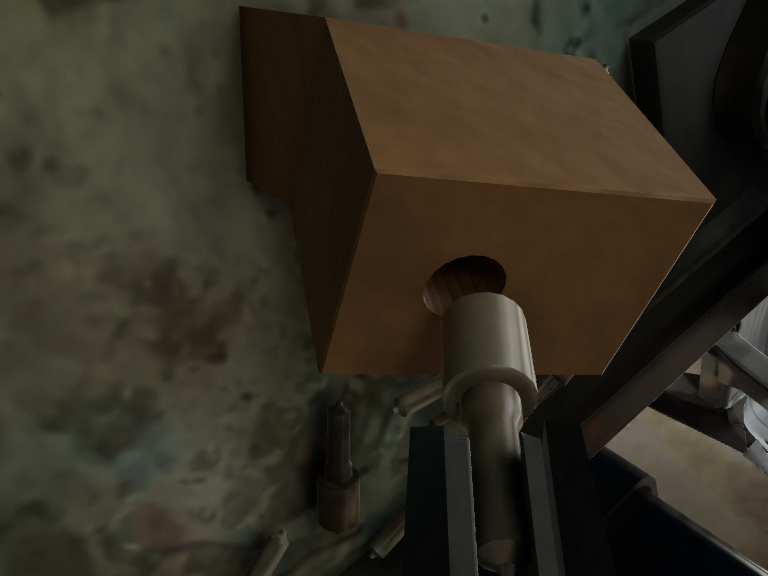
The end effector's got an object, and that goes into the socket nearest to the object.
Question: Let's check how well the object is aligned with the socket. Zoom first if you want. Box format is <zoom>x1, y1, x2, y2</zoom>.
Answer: <zoom>270, 186, 660, 576</zoom>
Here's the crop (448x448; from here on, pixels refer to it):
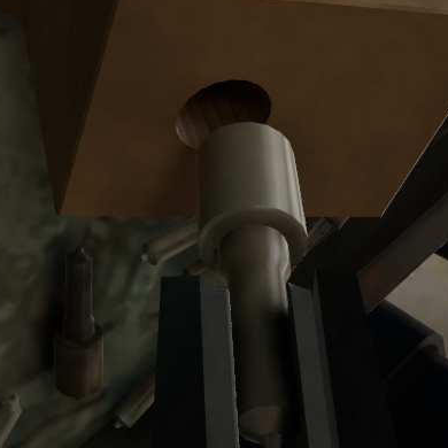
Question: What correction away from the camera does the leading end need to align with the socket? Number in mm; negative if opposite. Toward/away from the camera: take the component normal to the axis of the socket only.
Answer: 0
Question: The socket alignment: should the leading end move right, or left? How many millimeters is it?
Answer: 0 mm
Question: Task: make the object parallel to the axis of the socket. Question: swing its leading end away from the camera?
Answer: no
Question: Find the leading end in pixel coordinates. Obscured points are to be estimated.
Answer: (244, 158)
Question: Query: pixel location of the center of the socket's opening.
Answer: (223, 116)
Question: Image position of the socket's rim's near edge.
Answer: (210, 84)
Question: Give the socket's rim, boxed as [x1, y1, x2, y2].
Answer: [176, 79, 271, 151]
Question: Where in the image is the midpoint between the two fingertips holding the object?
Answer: (257, 313)
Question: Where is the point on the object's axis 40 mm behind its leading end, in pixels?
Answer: (267, 408)
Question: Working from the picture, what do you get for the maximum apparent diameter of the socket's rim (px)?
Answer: 98 px
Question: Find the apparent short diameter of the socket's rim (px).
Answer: 66 px
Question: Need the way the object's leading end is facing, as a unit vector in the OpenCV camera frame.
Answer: [0.04, -0.61, 0.79]
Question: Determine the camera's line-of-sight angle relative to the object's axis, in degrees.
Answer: 41 degrees
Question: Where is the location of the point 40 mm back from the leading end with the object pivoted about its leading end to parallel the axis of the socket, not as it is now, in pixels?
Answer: (351, 423)
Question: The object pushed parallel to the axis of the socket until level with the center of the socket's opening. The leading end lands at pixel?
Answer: (227, 116)
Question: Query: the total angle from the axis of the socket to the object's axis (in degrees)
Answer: 15 degrees
